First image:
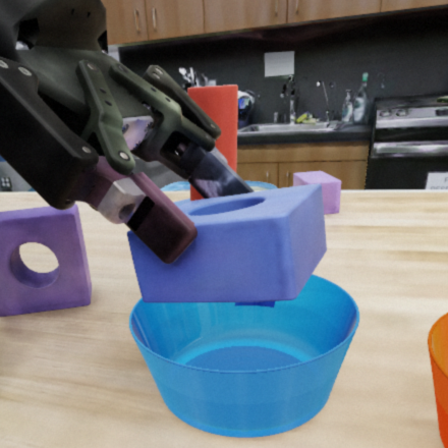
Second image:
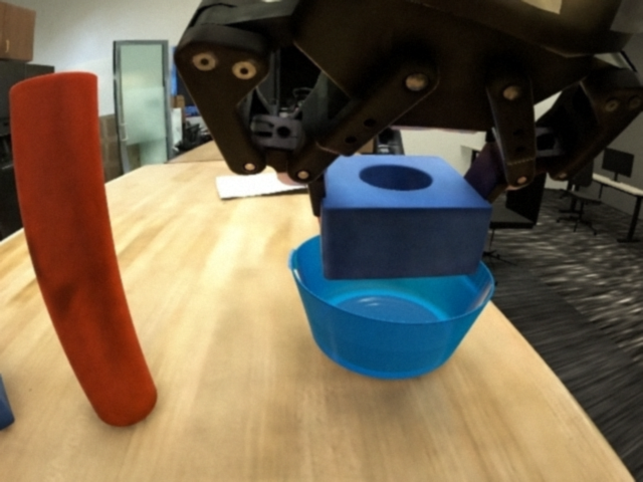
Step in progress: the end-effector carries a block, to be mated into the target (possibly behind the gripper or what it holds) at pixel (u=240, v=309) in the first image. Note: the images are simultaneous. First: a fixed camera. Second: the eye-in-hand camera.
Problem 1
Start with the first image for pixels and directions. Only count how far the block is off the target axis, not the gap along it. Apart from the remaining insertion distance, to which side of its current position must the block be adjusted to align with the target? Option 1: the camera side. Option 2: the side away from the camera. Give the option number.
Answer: 1
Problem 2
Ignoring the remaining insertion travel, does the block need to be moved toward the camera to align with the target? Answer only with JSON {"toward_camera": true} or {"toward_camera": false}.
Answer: {"toward_camera": true}
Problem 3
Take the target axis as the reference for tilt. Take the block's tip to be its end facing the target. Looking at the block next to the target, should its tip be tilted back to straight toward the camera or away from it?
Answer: Its tip should be tilted back away from the camera.
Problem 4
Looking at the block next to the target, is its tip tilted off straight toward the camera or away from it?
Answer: Its tip is tilted off toward the camera.
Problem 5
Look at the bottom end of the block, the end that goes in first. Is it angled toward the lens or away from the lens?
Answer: toward
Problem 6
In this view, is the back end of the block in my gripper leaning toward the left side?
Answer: Yes
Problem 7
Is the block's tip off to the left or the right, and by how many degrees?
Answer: The right, 7°
